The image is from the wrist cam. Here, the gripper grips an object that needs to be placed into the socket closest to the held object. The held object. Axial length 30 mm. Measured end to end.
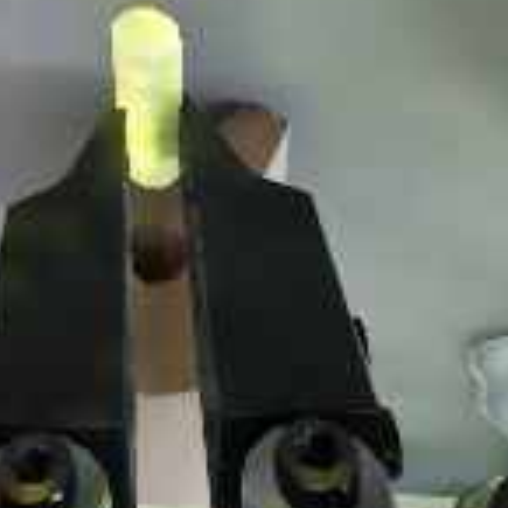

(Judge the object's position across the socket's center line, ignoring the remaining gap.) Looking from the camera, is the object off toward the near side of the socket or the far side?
Far side
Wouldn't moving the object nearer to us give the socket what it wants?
Yes
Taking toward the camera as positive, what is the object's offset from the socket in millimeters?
-1.6 mm
